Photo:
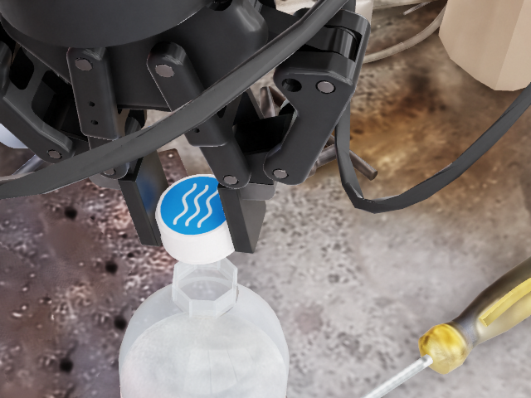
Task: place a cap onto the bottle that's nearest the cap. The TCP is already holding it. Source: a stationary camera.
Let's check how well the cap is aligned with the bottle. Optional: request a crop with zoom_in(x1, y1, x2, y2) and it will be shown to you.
zoom_in(100, 168, 330, 398)
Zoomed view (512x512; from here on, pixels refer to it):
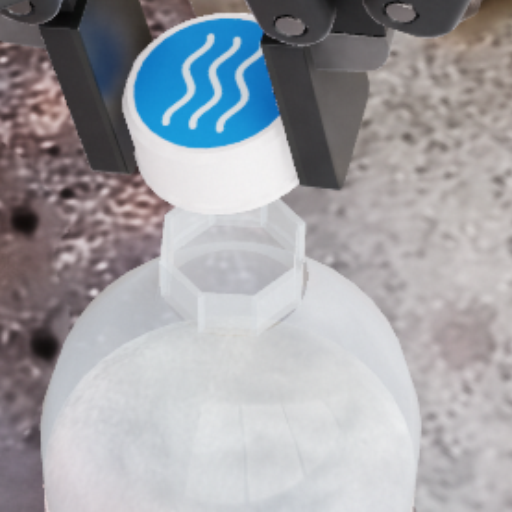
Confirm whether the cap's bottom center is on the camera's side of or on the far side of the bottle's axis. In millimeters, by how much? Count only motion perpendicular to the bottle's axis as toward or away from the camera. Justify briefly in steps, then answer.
Bottom at (231, 135), bottle at (233, 242)
Gap along the axis ≈ 34.3 mm
Pushed straight on, it lands at (231, 257)
Its miss has a component of 15.1 px towards the camera
Scale that way ≈ 4.75 px/mm
Offset = 15.1 / 4.75 = 3.2 mm
Answer: Camera's side, 3.2 mm
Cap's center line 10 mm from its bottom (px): (219, 97)
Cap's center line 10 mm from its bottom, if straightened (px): (230, 97)
